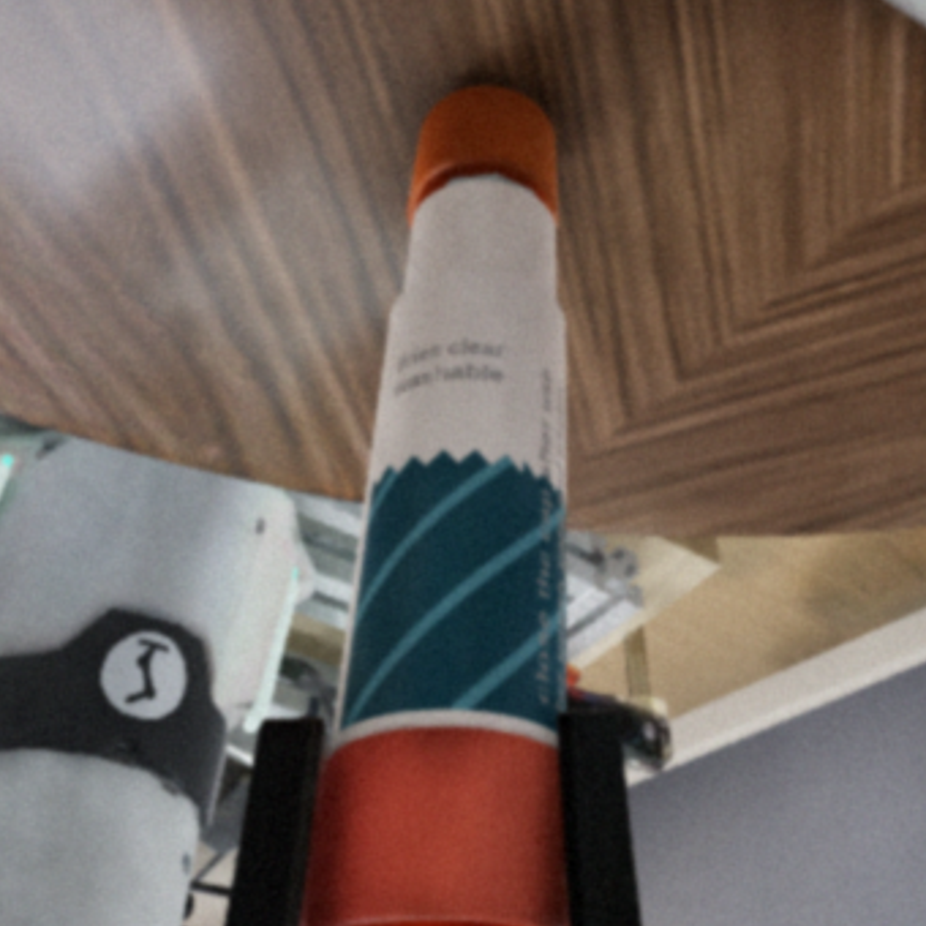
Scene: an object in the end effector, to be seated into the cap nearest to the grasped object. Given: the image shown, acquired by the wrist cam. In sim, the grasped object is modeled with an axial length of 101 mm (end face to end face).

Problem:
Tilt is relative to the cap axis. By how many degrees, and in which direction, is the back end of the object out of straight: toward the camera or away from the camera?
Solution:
8°, away from the camera
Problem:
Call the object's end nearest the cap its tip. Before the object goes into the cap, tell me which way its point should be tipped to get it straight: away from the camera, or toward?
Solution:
Away
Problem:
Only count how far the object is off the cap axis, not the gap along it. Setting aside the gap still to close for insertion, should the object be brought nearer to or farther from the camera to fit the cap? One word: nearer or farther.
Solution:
farther
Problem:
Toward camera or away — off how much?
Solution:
6.9 mm toward the camera.
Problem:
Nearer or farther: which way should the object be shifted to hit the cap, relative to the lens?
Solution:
Farther
